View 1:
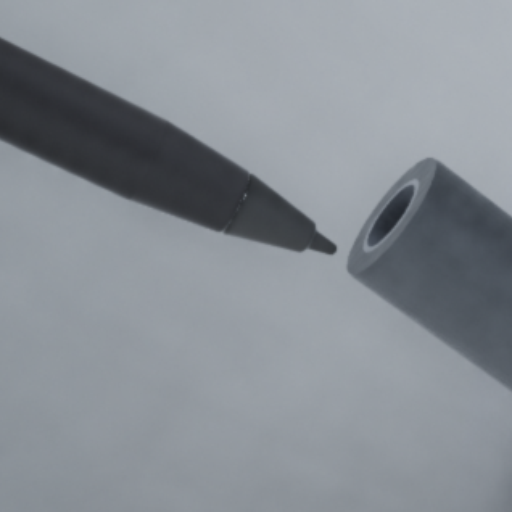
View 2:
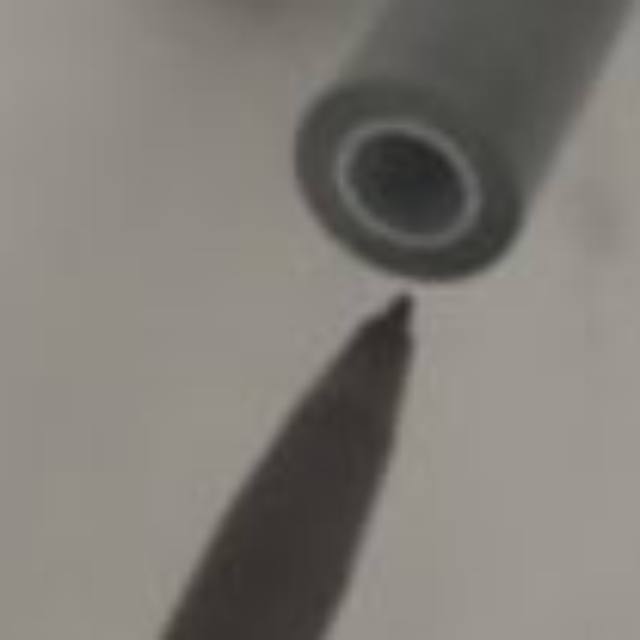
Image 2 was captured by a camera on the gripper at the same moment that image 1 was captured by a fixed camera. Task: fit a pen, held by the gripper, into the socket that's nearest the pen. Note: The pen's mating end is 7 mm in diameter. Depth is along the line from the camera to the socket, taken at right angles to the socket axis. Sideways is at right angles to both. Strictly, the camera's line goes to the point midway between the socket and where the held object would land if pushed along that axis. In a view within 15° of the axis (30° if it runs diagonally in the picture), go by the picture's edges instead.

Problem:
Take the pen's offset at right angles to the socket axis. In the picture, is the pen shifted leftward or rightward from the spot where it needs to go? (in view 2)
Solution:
It's shifted rightward.
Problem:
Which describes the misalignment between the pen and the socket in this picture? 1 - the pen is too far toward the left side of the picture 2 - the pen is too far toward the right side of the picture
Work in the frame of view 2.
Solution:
2
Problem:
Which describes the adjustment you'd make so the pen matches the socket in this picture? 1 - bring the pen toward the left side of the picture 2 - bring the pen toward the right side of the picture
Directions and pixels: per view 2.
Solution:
1
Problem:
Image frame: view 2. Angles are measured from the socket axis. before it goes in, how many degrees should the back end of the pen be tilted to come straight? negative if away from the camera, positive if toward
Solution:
+10°
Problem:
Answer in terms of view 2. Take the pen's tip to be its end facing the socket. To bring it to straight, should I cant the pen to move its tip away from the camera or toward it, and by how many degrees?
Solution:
Tip away from the camera, 10°
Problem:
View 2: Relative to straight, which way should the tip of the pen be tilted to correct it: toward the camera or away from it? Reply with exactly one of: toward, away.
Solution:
away
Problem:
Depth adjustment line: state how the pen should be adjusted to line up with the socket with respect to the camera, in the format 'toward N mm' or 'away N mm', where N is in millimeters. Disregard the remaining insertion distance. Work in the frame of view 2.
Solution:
toward 5.6 mm
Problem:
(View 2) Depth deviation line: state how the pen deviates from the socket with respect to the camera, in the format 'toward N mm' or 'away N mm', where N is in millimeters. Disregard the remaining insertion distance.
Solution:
away 5.6 mm
